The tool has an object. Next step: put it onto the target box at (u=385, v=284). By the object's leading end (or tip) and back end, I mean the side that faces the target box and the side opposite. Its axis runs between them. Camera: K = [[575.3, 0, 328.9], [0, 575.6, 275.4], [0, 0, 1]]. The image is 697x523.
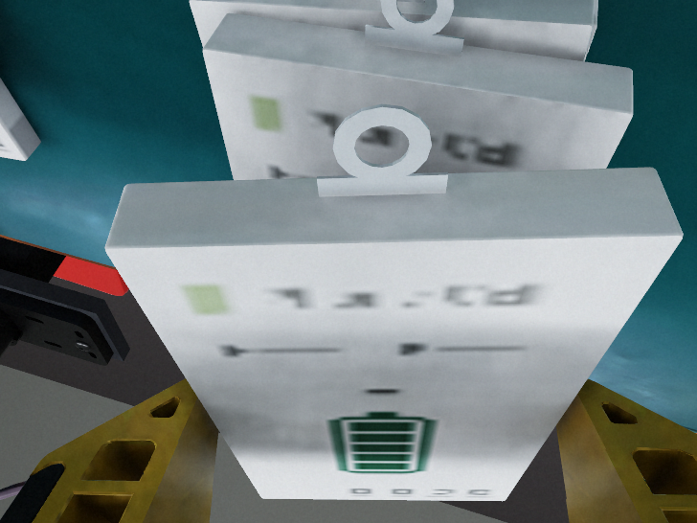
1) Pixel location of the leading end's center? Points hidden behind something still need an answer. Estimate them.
(380, 372)

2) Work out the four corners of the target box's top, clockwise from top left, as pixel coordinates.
(197, 46), (638, 112), (484, 412), (275, 359)

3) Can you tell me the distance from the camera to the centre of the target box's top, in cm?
15.7 cm

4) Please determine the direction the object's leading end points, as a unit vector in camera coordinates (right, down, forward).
[0.03, -0.82, 0.58]

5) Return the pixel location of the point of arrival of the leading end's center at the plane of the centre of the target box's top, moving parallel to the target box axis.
(404, 281)

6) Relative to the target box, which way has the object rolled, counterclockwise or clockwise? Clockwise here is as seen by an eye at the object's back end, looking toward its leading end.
counterclockwise

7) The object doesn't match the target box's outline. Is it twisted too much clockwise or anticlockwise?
anticlockwise

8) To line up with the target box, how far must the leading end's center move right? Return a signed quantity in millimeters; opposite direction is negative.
-4.7

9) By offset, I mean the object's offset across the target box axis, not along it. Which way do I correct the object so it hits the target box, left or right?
left

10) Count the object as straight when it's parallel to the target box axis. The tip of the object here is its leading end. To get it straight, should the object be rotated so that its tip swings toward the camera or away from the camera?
Toward the camera

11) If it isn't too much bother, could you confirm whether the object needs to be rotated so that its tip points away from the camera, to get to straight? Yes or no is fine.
No

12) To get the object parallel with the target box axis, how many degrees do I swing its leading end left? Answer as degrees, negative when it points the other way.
-14

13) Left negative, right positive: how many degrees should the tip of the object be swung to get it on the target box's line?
14°

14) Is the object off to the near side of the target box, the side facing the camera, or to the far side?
near

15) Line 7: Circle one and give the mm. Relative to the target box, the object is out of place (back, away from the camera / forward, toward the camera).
Forward, toward the camera, 3.8 mm
